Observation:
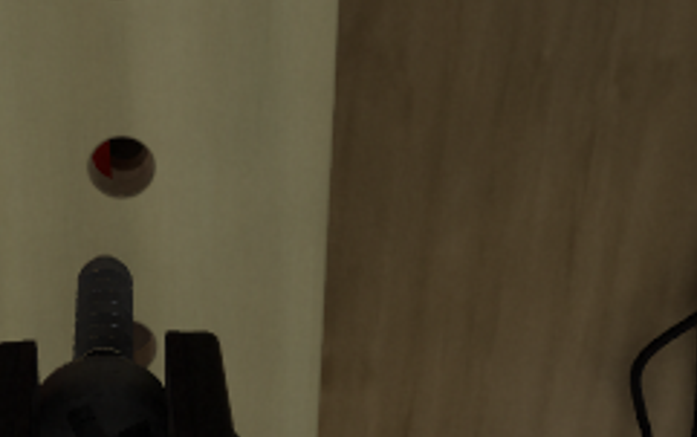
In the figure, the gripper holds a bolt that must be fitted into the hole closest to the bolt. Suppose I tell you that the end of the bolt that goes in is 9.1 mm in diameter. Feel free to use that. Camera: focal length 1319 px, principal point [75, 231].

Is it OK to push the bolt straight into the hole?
Not yet. Swing the bolt's tail end 2.7° to the near side, pivoting on its leading end. Shift the bolt 2.7 mm right and 1.6 mm to the near side. Then push it straight in.
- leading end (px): [105, 268]
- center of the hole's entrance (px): [121, 167]
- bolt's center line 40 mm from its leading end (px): [102, 406]
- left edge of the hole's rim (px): [90, 167]
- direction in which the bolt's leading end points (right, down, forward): [0.03, -0.46, 0.89]
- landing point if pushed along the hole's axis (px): [107, 175]
